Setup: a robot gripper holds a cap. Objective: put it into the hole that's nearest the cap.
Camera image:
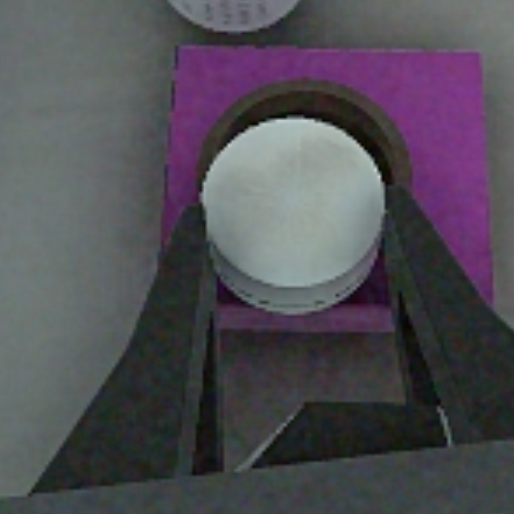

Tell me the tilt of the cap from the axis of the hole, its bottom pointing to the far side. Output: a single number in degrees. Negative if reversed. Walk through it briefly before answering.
If it were straight, the cap would be seen about 20° from end-on
It's seen about 20° from end-on
Its top leans 20 - 20 = 0°
So: 0

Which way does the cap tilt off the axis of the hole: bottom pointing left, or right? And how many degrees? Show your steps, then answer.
Bottom at (293, 227)
10 mm back along its center line: (293, 204)
If it were straight, that would be at (292, 203)
The difference has a component of 1.7 px right
At about 6.82 px/mm, that's 1.7 / 6.82 = 0.2 mm
Its top leans asin(0.2 / 10) = 1° that way, so its bottom points left
So: left, 1°

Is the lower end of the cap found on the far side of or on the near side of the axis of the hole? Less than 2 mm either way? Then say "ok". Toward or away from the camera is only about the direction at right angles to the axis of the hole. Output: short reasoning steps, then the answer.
Bottom at (293, 227), hole at (304, 173)
Gap along the axis ≈ 5.2 mm
Pushed straight in, it lands at (293, 238)
Its miss has a component of 64.6 px to the near side
Scale that way ≈ 5.76 px/mm
Offset = 64.6 / 5.76 = 11.2 mm
So: near side
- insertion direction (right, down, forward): [-0.03, 0.42, 0.91]
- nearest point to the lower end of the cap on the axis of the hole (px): (304, 160)
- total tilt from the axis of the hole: 1°
